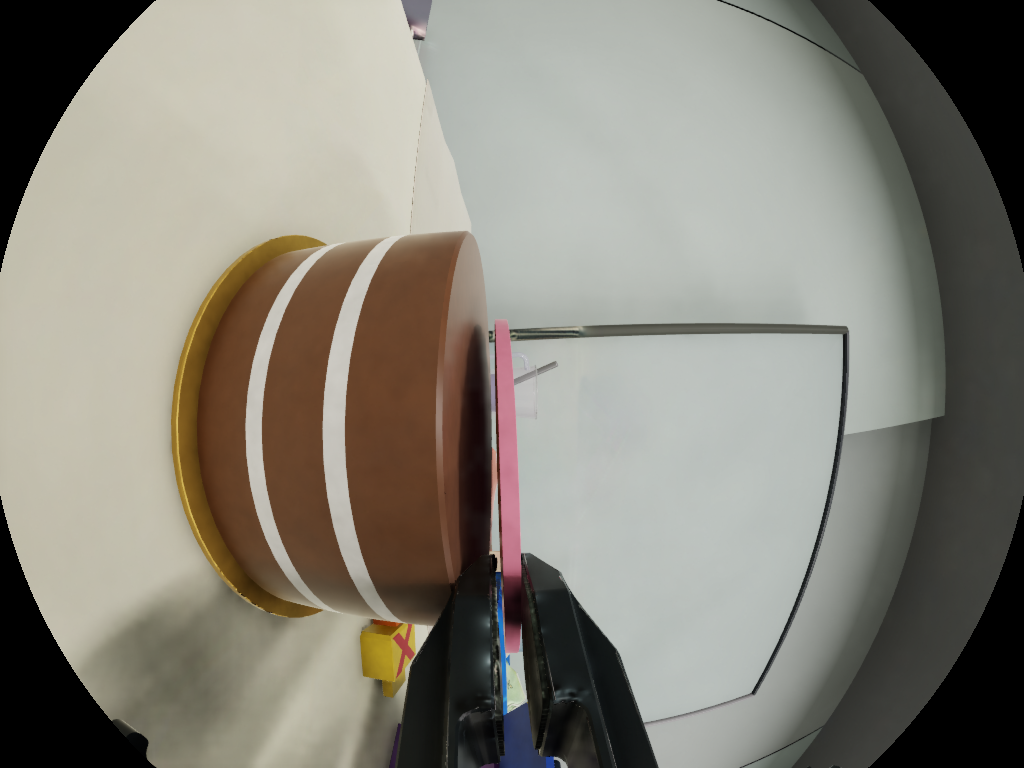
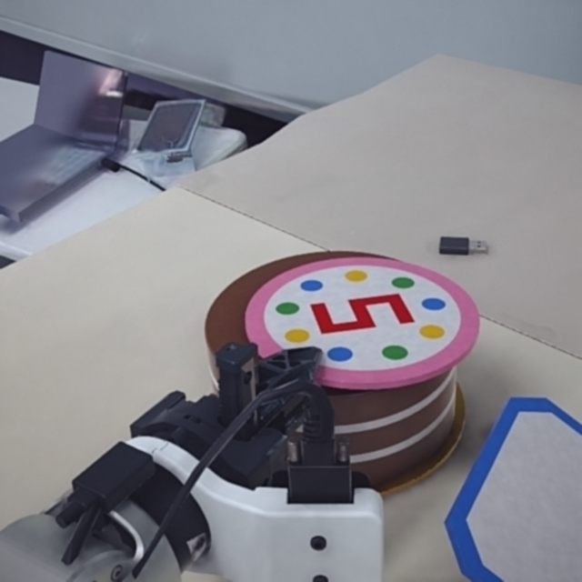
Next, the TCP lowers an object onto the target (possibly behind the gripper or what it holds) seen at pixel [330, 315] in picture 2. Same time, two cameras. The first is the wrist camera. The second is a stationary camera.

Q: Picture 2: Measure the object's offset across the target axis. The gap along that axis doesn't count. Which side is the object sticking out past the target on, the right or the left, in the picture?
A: right
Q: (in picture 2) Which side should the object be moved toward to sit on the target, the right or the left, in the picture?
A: left
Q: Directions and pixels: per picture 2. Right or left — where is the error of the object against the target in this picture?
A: Right
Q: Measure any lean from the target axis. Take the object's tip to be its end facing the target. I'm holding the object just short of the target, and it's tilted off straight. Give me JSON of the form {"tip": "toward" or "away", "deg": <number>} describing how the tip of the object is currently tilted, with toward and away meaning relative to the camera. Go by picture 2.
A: {"tip": "toward", "deg": 3}
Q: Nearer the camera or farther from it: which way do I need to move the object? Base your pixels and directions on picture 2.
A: Farther from it.
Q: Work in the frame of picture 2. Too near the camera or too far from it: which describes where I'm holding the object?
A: Too near the camera.
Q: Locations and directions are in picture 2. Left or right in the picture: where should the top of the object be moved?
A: Left
